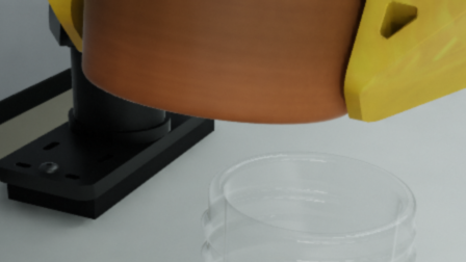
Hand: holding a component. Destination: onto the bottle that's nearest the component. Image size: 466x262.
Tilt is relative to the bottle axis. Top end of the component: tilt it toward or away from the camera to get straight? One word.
toward
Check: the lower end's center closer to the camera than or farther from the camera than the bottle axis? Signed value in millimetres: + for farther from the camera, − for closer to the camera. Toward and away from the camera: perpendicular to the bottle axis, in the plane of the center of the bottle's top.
22
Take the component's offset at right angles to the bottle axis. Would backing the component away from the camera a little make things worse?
Yes
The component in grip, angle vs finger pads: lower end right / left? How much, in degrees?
right, 1 degree
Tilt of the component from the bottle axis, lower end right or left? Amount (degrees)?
left, 4 degrees
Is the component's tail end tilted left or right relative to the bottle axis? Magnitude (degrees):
right, 4 degrees
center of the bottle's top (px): [314, 189]
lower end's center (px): [221, 89]
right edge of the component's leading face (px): [353, 108]
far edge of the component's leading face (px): [227, 64]
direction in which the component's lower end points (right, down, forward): [-0.16, 0.90, 0.40]
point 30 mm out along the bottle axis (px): [329, 11]
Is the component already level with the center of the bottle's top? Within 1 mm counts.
no
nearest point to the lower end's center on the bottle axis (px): [318, 141]
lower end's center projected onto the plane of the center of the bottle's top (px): [220, 134]
